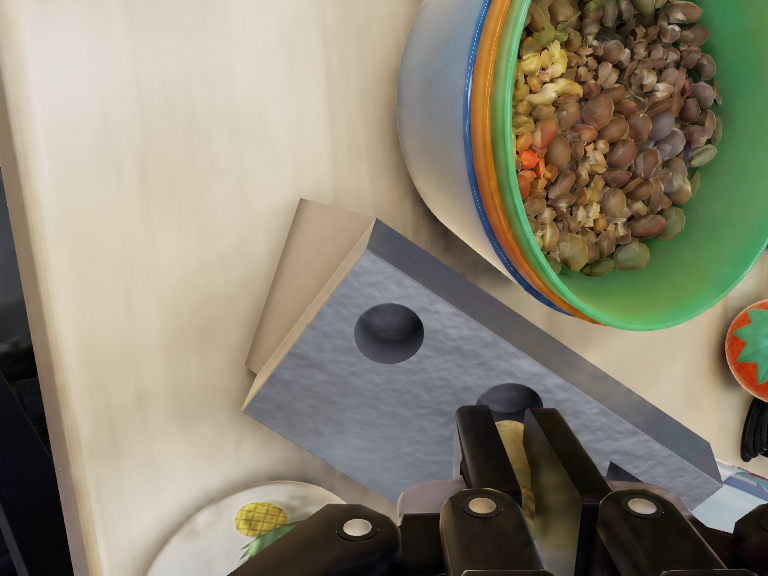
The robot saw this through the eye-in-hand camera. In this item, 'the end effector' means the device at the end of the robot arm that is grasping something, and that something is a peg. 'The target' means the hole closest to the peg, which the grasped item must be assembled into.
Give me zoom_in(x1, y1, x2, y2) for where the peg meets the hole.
zoom_in(350, 260, 610, 520)
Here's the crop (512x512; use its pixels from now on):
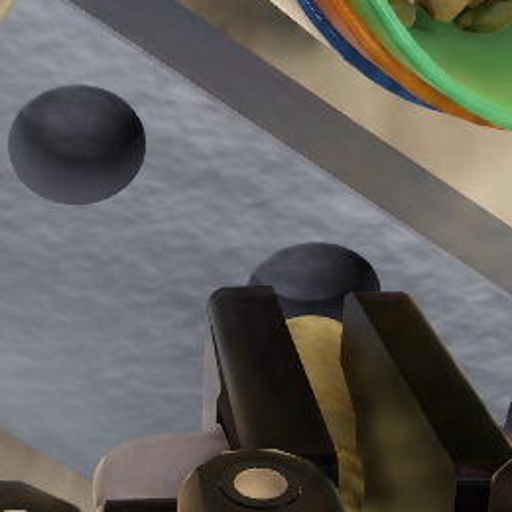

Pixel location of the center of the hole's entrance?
(312, 298)

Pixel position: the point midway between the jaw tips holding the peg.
(303, 371)

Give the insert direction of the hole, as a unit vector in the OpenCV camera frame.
[0.13, -0.48, 0.87]

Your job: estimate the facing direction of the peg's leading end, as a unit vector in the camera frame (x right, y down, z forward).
[0.07, -0.47, 0.88]

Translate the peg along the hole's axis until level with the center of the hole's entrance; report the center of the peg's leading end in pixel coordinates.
(303, 241)

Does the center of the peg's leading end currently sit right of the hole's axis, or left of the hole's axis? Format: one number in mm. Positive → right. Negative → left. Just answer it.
-1.1

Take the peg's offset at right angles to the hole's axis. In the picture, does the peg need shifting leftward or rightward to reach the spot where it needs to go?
It needs shifting rightward.

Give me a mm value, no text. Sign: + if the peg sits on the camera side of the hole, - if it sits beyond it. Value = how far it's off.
8.6

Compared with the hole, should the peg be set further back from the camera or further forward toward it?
Further back

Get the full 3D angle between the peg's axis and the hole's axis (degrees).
3.3°
